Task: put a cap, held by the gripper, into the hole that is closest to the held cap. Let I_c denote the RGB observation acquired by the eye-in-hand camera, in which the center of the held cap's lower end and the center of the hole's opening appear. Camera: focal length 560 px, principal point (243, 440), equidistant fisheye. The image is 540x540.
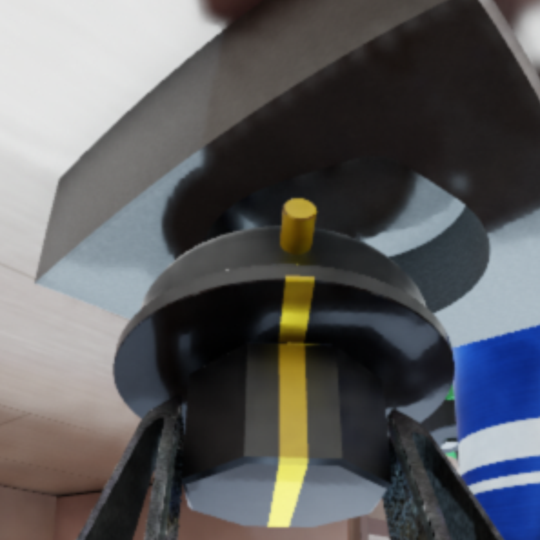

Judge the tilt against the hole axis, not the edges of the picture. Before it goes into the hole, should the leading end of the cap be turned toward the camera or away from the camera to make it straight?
toward
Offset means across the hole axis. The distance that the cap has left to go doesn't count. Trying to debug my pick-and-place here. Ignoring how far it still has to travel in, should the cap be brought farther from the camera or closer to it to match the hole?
Farther
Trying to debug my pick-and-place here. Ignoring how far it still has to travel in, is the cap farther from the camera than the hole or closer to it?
Closer
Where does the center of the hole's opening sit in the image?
(346, 267)
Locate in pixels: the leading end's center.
(283, 322)
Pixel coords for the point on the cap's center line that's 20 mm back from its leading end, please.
(284, 392)
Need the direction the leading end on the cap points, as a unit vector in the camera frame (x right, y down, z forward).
[0.03, -0.91, 0.42]
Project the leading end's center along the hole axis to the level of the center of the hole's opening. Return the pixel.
(283, 249)
